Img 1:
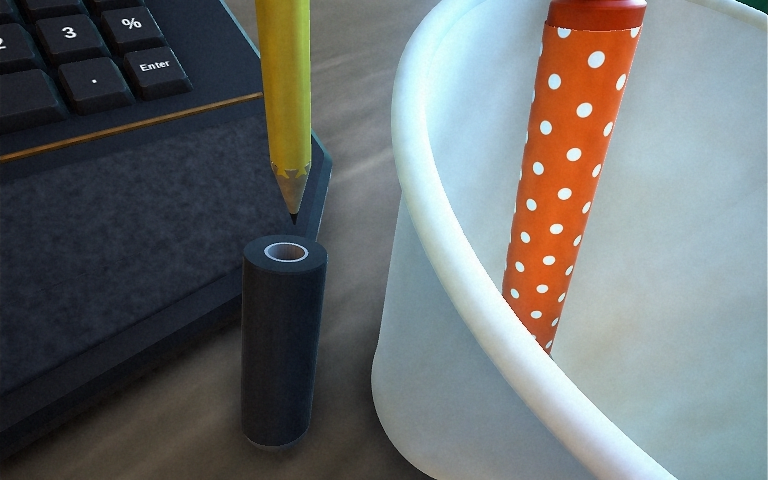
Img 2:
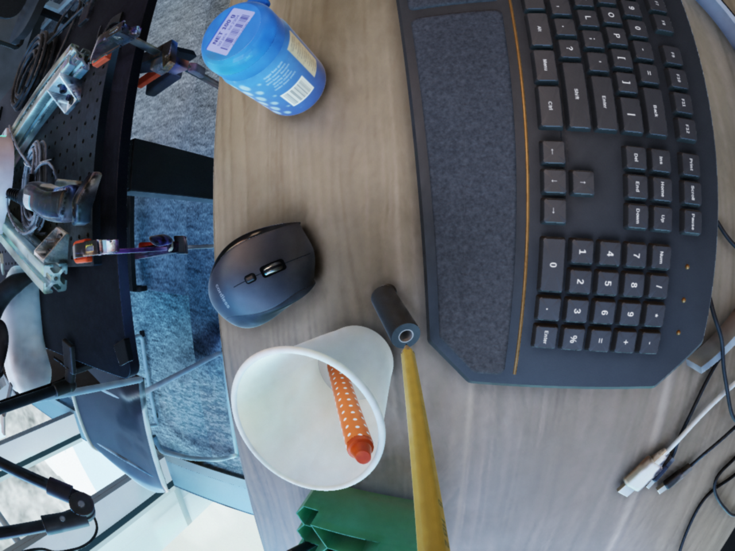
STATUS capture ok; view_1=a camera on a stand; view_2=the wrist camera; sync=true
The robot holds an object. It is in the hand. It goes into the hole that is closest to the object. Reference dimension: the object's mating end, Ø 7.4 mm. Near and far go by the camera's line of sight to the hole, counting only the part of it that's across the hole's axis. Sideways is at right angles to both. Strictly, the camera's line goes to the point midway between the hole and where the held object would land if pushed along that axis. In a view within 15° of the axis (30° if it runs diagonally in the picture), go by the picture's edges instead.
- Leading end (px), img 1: [294, 224]
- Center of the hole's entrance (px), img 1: [286, 251]
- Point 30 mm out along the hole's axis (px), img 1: [295, 117]
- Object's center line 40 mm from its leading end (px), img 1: [284, 33]
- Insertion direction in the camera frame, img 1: [-0.15, 0.90, 0.41]
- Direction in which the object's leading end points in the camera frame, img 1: [-0.11, 0.68, 0.73]
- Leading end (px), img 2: [406, 344]
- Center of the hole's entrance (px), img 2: [406, 336]
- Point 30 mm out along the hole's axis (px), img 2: [423, 366]
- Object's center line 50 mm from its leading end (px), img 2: [411, 382]
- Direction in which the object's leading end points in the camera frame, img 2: [0.05, -0.16, 0.99]
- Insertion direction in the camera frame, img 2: [-0.23, -0.41, 0.88]
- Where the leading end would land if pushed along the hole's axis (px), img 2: [402, 336]
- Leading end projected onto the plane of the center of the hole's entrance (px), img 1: [292, 256]
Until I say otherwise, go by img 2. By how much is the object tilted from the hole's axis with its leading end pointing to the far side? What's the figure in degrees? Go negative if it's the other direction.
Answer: 22
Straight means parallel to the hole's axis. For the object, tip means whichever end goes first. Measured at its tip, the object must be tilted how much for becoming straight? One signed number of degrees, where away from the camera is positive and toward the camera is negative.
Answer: -22°
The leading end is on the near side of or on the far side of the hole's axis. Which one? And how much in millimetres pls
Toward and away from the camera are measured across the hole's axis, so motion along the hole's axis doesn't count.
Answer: Near side, 1.2 mm
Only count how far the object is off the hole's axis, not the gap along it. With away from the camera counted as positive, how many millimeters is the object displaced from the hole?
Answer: -1.2 mm
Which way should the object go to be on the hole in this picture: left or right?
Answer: right
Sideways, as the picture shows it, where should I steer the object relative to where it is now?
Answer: Further right
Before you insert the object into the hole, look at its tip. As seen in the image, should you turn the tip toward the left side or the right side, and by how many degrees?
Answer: The left side, 7 degrees
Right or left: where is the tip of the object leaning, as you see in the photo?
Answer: right
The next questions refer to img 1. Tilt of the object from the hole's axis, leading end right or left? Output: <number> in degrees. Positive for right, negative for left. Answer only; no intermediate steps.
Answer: 5
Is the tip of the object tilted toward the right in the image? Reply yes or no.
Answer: yes
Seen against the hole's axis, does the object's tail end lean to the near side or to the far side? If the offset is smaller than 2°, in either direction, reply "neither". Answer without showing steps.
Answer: Near side
